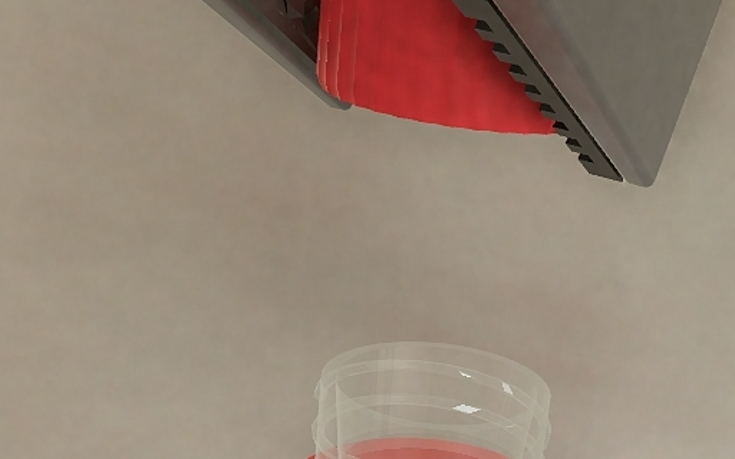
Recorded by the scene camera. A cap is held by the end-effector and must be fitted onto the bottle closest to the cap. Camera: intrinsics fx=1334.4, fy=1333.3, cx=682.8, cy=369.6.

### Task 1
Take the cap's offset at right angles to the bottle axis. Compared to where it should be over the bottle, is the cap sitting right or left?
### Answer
left
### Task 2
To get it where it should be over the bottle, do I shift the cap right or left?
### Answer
right
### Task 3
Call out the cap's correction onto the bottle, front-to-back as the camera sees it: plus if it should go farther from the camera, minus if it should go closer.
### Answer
-6.2 mm
